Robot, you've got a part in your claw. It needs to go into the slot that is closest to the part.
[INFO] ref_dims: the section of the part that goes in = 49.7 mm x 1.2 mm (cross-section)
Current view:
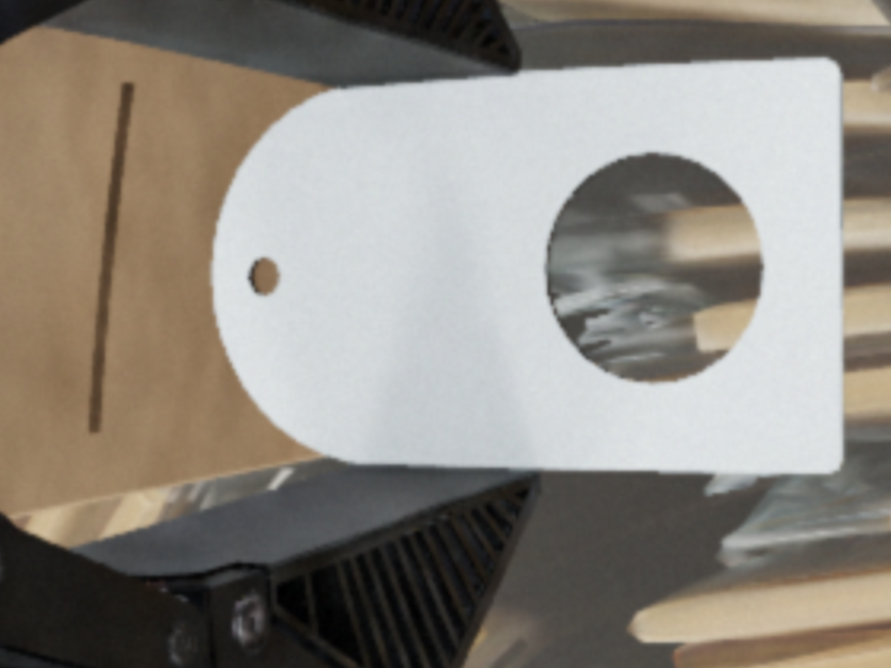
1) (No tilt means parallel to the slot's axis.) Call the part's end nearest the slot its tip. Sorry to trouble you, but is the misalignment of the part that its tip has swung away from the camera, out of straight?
No
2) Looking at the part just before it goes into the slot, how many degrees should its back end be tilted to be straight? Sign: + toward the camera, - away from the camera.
+5°
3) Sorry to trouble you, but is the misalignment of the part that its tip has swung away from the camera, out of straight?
No
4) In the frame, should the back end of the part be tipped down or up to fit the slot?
down
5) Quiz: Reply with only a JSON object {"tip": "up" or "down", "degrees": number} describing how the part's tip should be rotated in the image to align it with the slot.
{"tip": "up", "degrees": 10}
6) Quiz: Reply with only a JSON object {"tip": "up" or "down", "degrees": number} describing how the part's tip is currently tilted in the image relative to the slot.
{"tip": "down", "degrees": 10}
